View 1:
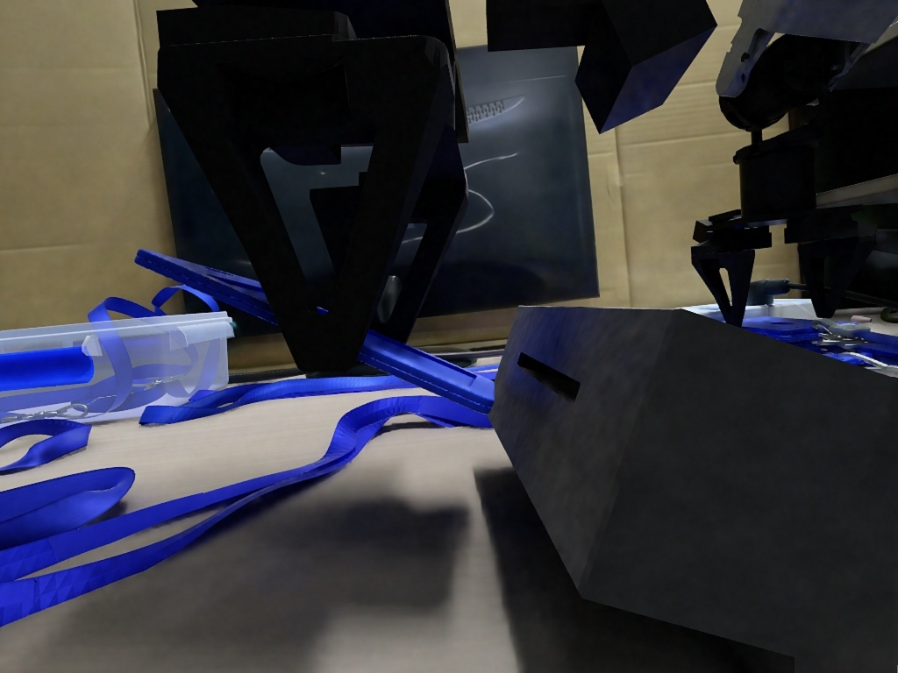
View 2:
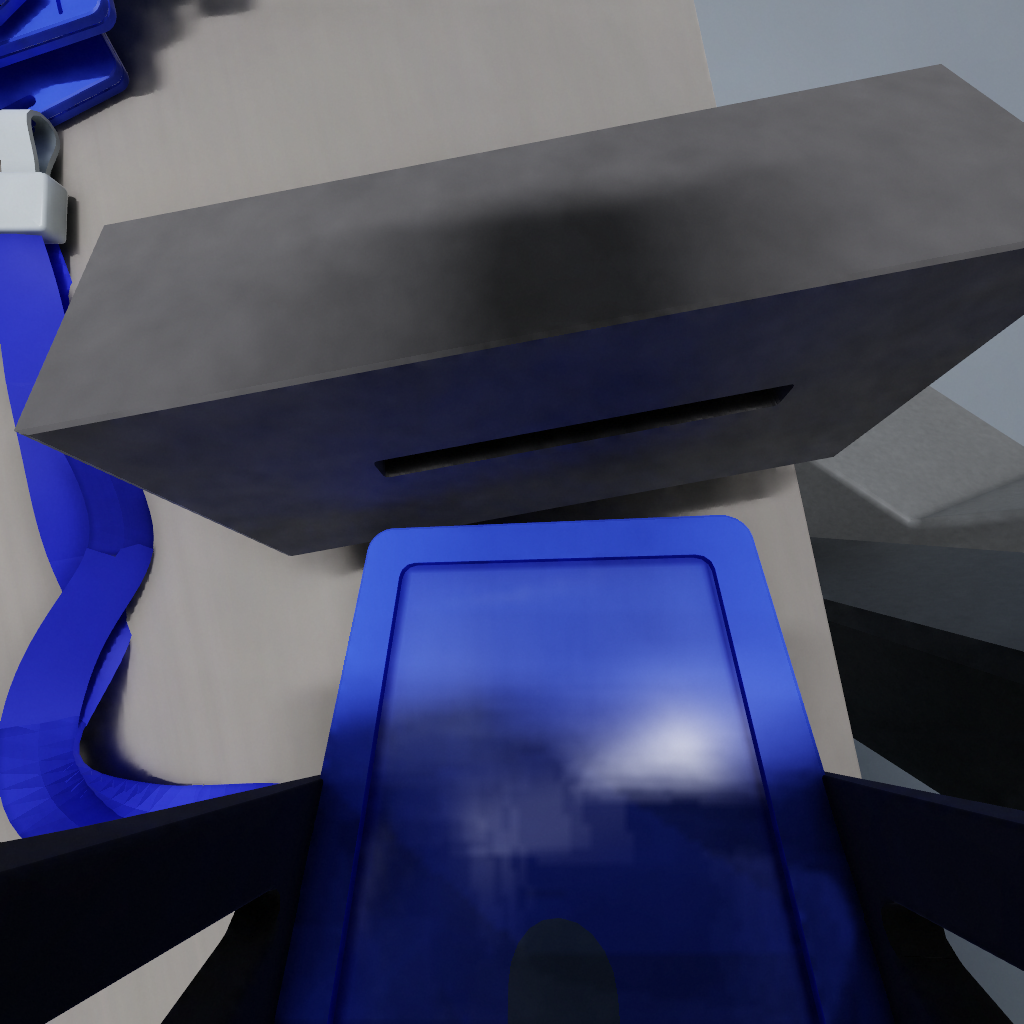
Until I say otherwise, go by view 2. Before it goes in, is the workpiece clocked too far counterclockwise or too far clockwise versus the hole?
counterclockwise
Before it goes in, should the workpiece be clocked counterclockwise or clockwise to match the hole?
clockwise
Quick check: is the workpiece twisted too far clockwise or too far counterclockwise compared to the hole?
counterclockwise
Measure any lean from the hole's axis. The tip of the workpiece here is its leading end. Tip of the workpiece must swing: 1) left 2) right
1
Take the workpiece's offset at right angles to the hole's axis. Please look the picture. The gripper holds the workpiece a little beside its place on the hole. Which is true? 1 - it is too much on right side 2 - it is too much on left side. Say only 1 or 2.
2
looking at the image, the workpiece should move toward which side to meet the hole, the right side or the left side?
the right side
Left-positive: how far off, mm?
9.7 mm
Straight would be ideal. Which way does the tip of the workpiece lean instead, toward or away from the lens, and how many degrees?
Away from the lens, 7°
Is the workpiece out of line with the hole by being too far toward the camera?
No
